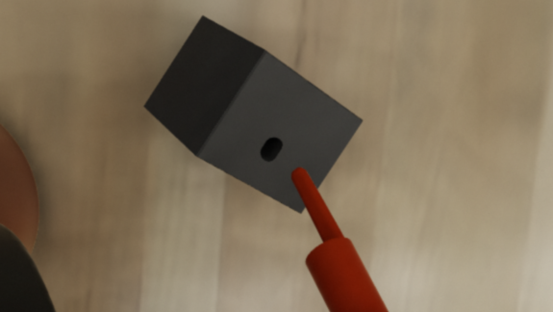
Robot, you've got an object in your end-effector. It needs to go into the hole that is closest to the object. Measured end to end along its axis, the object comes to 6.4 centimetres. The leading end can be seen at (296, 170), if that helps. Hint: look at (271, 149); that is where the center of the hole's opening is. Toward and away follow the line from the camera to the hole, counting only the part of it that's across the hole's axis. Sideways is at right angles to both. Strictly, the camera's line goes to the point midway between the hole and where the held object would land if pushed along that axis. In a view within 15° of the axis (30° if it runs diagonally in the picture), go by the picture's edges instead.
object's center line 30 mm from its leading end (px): (359, 289)
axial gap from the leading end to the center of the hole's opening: 0.0220 m
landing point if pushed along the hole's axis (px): (249, 134)

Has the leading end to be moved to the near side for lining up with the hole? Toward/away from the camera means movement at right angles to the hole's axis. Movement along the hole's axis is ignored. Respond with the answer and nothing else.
no

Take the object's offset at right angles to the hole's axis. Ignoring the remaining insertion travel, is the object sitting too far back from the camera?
No.

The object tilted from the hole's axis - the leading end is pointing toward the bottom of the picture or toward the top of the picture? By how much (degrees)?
up, 20.1°

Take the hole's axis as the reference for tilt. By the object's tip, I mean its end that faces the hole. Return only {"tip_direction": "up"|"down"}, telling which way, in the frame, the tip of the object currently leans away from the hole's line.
{"tip_direction": "up"}

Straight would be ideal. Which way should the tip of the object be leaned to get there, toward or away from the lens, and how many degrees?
Away from the lens, 14.8°

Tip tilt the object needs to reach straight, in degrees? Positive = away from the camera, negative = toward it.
+14.8°
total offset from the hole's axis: 0.0076 m
